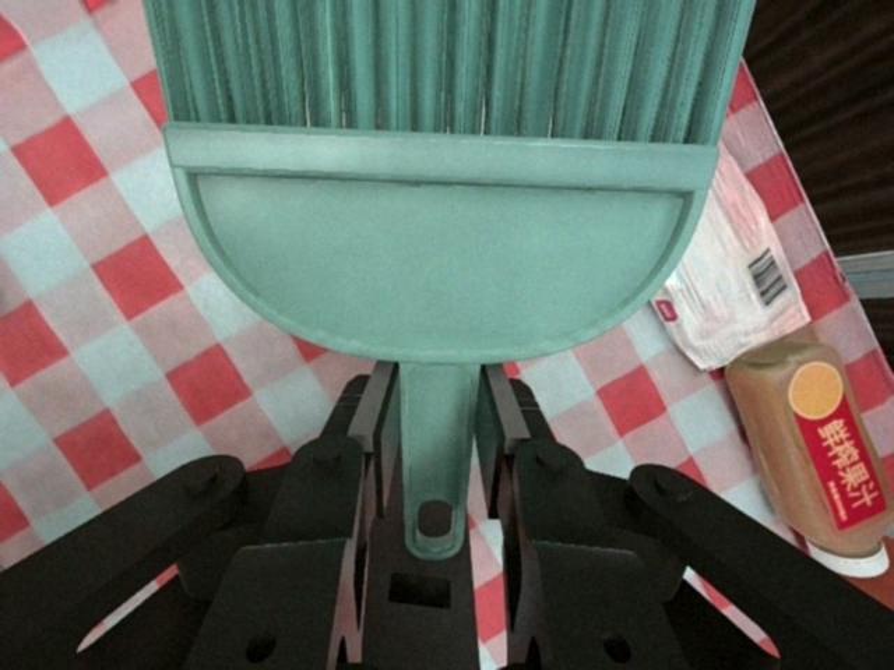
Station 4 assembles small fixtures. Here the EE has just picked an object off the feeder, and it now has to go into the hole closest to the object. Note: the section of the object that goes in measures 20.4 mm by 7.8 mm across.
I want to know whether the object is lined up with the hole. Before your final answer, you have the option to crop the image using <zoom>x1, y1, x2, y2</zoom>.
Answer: <zoom>330, 410, 590, 670</zoom>
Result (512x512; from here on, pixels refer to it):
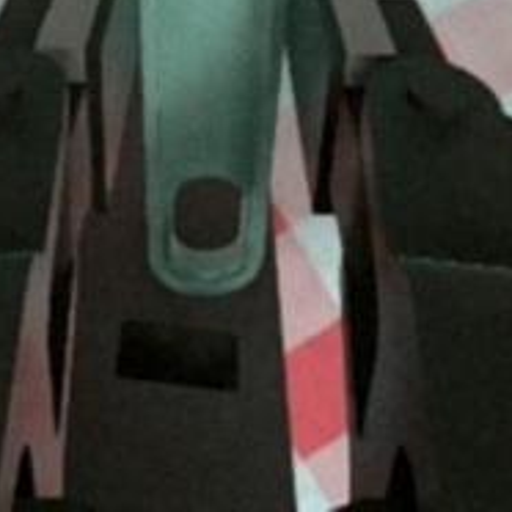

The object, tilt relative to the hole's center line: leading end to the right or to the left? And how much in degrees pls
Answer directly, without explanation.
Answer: Right, 10°

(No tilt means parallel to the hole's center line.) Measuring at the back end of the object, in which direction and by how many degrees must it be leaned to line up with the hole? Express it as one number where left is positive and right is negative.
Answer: -10°

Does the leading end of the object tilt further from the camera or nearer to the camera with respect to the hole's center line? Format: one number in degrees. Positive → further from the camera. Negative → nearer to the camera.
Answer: 2

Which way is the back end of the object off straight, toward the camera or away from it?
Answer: Toward the camera, by 2°.

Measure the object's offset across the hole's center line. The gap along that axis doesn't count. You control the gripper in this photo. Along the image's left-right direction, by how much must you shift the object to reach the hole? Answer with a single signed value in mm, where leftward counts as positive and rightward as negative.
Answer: +0.8 mm
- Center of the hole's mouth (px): [178, 353]
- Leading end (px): [205, 277]
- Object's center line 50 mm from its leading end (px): [212, 52]
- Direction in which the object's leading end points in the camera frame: [-0.04, 0.93, 0.36]
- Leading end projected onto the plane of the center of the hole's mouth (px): [182, 357]
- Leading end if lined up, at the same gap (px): [201, 273]
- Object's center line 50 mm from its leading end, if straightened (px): [267, 57]
